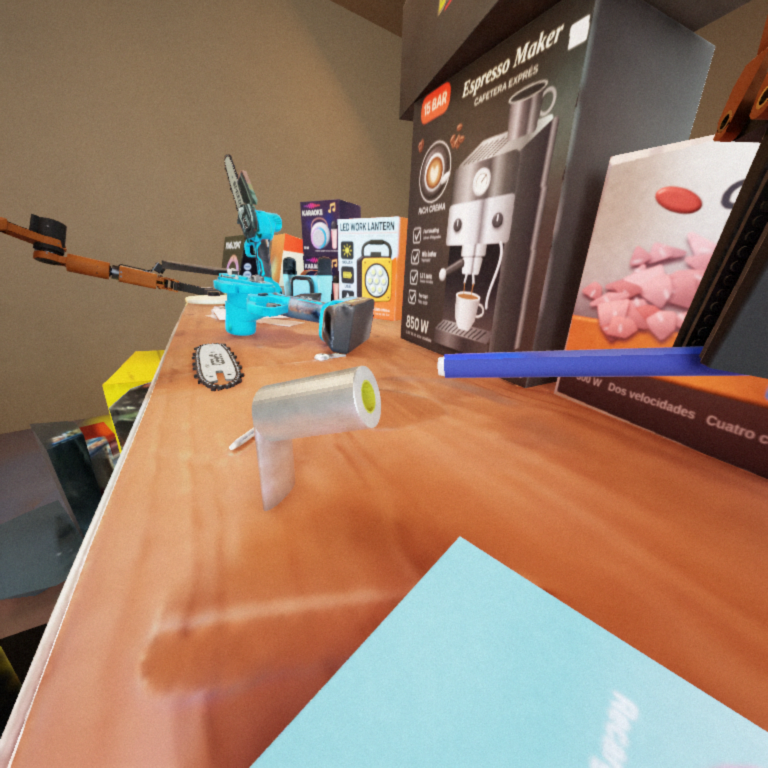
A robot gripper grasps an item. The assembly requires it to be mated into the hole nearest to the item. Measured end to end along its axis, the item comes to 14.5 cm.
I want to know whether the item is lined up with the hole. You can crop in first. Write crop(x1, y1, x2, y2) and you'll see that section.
crop(340, 240, 550, 450)
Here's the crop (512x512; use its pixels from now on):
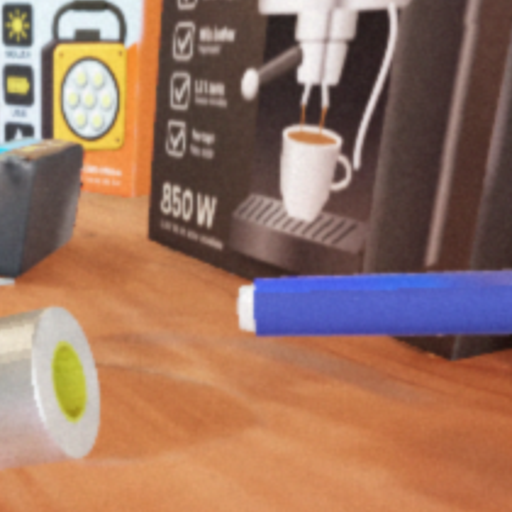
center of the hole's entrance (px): (69, 381)
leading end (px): (240, 308)
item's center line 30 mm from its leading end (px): (439, 304)
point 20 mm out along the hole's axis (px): (175, 363)
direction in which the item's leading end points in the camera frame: [-0.95, 0.00, 0.31]
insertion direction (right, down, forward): [-0.92, 0.17, 0.35]
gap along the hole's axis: 3.3 cm
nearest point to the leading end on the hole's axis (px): (251, 351)
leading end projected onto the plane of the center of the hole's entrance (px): (57, 342)
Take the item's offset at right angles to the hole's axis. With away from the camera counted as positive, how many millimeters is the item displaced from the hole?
-2 mm
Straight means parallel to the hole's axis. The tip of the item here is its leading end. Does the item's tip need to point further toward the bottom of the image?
Yes
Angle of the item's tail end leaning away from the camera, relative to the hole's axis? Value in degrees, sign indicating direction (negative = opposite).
2
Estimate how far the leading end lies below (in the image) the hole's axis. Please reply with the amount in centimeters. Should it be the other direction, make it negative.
-0.7
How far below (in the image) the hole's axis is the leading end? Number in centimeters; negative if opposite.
-0.7
